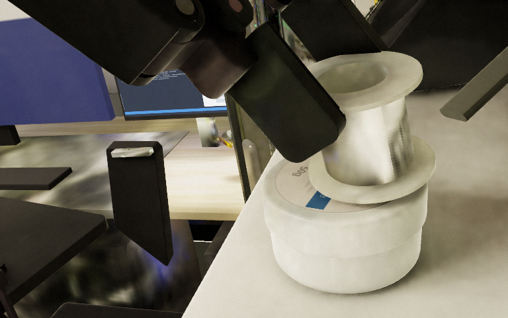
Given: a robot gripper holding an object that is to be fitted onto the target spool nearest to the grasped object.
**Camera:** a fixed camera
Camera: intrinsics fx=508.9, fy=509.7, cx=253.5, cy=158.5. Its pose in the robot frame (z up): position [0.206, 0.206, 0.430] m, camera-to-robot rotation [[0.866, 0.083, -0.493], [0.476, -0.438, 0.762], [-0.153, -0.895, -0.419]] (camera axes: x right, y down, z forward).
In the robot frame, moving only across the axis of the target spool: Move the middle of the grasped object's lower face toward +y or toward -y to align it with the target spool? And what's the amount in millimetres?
-y, 1.8 mm
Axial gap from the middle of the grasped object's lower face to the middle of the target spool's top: 4.0 mm
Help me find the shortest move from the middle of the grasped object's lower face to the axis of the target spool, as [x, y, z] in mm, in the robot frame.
[-9.8, -1.8, 0.0]
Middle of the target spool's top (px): (341, 175)
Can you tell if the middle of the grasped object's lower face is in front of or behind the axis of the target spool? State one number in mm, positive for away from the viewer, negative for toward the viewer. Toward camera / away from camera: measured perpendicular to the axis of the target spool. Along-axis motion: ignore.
-1.8
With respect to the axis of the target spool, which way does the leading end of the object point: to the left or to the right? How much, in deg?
Right, 5°
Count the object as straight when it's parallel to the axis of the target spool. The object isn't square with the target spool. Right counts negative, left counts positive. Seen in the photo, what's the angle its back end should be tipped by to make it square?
-5°
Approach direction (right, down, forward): [0.15, 0.89, 0.42]
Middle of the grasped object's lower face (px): (369, 165)
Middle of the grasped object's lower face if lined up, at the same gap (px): (340, 164)
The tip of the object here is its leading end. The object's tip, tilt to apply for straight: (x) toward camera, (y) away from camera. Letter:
x
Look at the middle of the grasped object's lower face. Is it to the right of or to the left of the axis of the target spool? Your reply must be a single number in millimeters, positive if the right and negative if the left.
9.8
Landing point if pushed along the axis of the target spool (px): (370, 175)
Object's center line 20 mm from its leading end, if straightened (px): (366, 109)
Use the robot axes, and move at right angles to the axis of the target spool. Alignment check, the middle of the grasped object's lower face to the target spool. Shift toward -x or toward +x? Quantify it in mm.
-x, 9.8 mm
